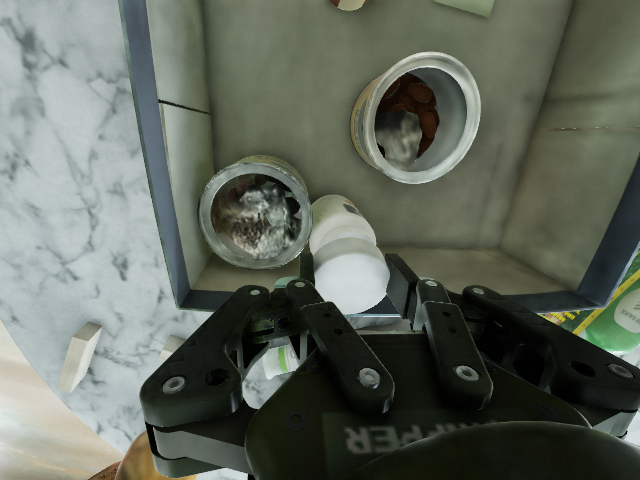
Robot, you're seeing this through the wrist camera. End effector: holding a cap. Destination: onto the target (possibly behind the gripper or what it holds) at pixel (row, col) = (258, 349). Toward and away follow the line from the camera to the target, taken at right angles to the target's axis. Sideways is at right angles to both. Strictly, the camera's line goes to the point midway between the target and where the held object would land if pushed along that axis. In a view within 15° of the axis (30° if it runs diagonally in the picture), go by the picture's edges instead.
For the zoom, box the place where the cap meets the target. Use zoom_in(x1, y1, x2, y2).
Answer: zoom_in(280, 200, 430, 350)
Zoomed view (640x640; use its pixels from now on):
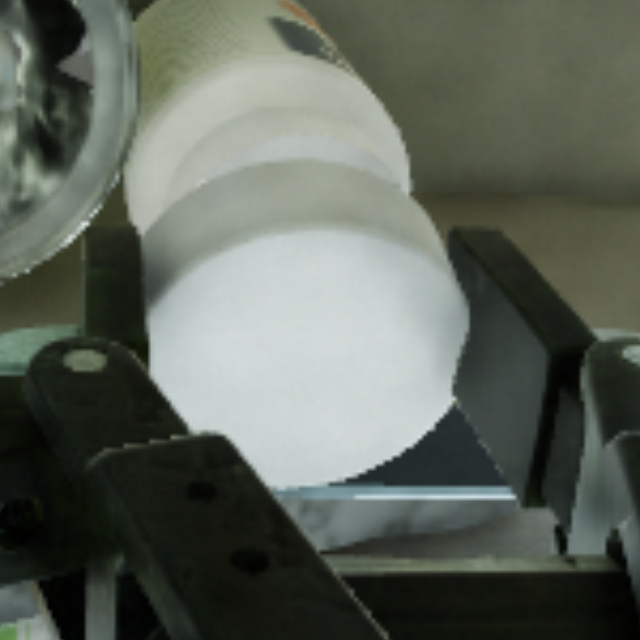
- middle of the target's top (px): (294, 250)
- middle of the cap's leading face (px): (283, 295)
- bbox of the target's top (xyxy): [171, 135, 416, 357]
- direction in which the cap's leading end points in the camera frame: [-0.06, -0.54, 0.84]
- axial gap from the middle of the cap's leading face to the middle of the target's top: 24.5 mm
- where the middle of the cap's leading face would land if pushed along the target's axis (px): (255, 226)
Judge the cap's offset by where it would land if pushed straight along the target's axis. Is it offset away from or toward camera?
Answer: Toward
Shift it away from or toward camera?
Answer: Away
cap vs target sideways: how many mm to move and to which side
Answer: 4.2 mm, right
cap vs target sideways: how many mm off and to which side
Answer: 4.2 mm, left
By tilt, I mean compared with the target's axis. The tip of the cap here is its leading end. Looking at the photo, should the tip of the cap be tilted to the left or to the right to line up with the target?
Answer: To the left.
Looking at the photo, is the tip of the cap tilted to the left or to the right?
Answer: To the right.
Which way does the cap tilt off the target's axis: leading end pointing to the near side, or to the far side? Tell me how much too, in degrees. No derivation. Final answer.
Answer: 10 degrees to the near side
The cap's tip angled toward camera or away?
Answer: toward
